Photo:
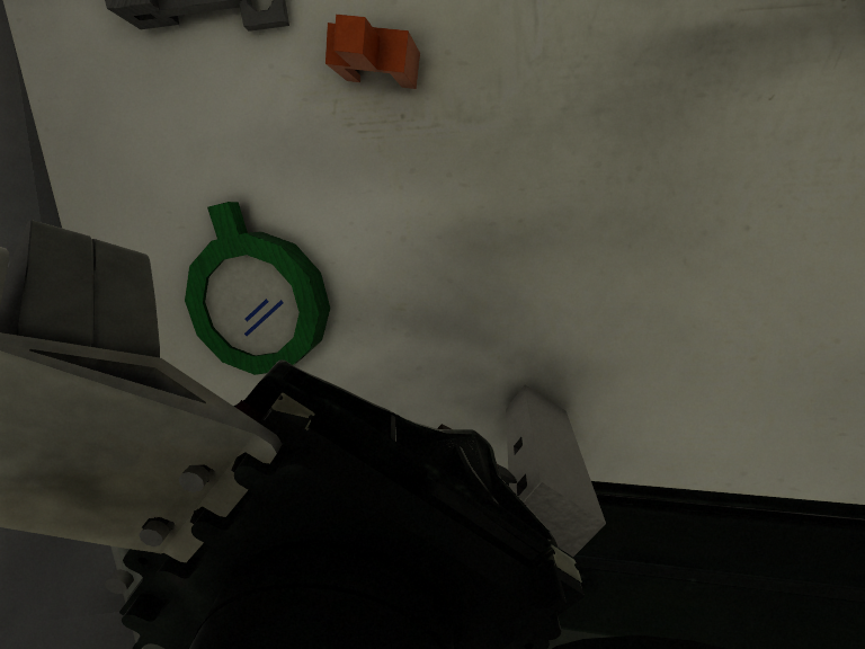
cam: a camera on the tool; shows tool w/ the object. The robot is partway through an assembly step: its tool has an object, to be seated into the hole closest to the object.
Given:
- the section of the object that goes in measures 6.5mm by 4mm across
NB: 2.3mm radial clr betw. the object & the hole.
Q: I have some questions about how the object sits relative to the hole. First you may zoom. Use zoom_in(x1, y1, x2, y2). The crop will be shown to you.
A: zoom_in(440, 420, 560, 540)
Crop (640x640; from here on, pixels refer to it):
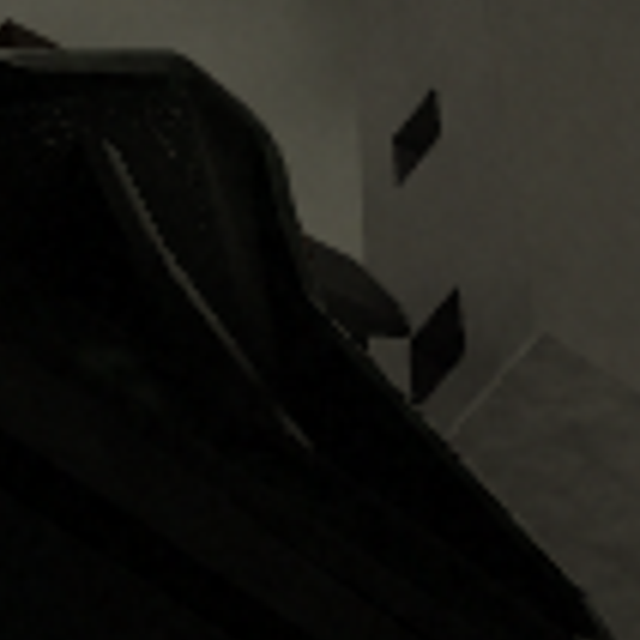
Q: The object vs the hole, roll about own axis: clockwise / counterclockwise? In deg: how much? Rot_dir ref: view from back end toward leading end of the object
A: Can't tell exactly from this view: probably between 25° clockwise and 17° counterclockwise. I'd look again from closer, or from another side.
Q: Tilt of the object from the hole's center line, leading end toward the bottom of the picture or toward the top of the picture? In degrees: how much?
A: 5° up
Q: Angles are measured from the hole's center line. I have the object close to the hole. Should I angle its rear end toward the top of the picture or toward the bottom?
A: Top
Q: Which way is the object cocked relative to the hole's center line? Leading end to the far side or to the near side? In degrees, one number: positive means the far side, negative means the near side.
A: 22
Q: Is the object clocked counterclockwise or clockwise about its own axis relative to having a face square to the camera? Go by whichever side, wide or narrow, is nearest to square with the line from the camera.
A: Clockwise
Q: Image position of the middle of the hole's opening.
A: (436, 348)
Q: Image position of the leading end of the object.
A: (403, 322)
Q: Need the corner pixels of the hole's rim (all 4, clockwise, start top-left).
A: (458, 283), (466, 353), (413, 415), (407, 342)
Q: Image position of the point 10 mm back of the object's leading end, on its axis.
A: (331, 286)
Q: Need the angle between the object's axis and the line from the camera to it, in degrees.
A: 47
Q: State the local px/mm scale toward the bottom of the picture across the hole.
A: 10.5
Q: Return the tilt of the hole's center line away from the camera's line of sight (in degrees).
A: 68
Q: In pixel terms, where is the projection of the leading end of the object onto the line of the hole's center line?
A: (409, 331)
